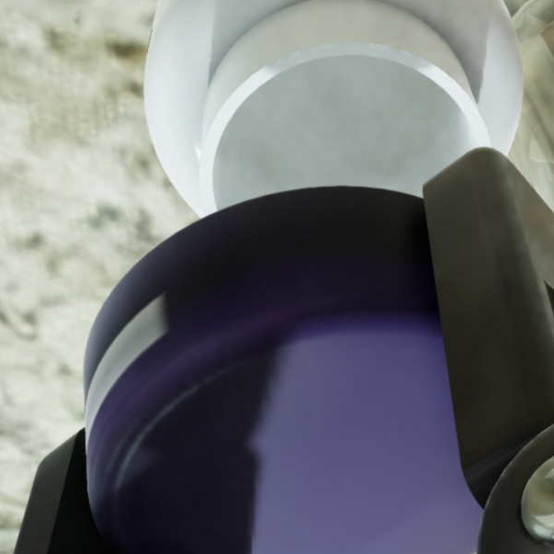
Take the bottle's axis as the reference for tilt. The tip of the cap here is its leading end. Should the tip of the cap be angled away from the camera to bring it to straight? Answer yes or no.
yes
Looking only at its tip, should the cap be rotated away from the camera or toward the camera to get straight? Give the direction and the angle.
Away from the camera, 12°
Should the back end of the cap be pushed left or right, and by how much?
Left, 7°
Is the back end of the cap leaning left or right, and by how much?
Right, 7°
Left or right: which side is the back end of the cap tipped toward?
Right
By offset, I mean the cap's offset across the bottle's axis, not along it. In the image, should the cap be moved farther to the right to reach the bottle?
Yes
